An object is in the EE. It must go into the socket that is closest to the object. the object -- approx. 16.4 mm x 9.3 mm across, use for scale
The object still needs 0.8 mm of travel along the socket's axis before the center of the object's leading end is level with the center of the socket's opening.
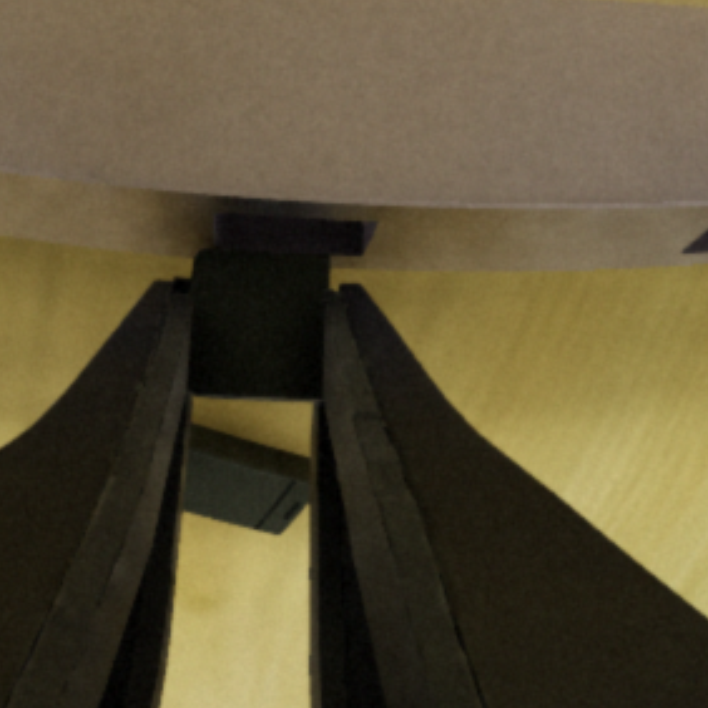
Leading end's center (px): [261, 259]
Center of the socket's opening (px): [292, 236]
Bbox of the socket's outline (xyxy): [213, 211, 378, 256]
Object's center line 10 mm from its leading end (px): [257, 337]
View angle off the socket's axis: 68°
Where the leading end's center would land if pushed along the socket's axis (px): [261, 253]
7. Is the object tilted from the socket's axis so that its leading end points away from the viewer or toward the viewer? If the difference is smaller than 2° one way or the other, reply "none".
Toward
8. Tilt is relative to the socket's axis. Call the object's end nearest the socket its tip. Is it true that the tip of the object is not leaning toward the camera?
No
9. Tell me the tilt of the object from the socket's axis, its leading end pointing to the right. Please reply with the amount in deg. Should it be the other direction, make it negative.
-1
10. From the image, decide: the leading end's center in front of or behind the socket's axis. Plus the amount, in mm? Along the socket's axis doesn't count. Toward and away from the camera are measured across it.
6 mm behind
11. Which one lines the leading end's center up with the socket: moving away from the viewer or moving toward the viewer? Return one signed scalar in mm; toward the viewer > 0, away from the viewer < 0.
6
